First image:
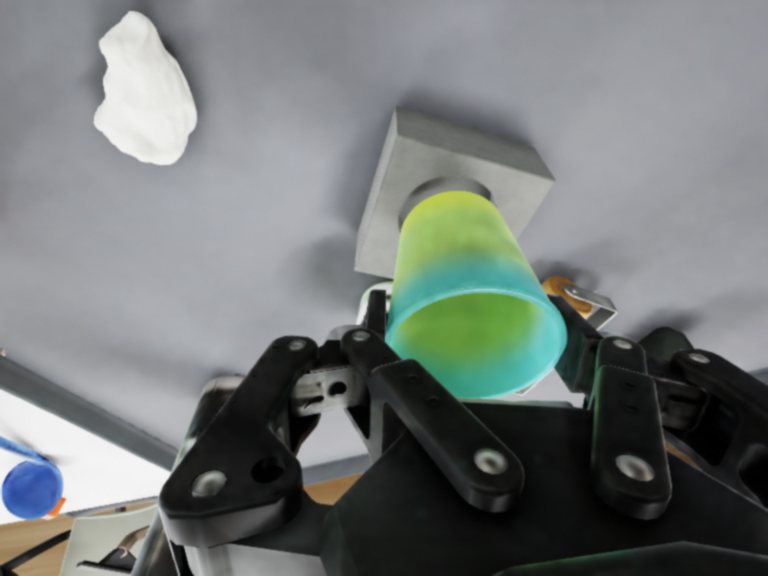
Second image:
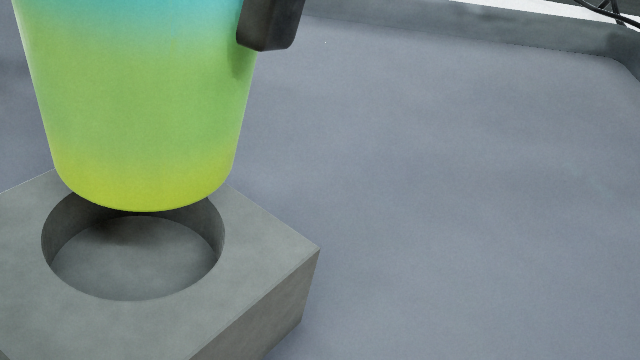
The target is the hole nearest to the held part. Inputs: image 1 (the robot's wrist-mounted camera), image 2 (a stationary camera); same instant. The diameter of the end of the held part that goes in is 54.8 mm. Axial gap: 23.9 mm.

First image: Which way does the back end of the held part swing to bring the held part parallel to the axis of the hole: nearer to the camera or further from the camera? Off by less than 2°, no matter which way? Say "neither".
neither

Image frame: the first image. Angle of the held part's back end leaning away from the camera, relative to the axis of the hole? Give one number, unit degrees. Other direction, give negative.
-1

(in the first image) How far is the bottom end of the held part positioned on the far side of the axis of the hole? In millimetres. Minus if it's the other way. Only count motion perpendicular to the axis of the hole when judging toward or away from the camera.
-8

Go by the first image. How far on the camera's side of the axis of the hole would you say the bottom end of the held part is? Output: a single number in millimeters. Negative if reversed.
8

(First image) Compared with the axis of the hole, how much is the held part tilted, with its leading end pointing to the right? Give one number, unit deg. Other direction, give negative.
1
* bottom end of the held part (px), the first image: [451, 234]
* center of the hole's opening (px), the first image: [447, 220]
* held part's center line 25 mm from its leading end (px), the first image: [456, 266]
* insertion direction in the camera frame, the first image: [0.00, -0.68, 0.73]
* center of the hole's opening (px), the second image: [136, 231]
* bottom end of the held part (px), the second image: [146, 158]
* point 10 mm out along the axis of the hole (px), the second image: [136, 208]
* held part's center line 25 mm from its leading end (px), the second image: [146, 86]
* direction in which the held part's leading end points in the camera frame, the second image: [-0.17, 0.77, 0.62]
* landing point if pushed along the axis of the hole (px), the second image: [146, 215]
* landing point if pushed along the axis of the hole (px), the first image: [446, 209]
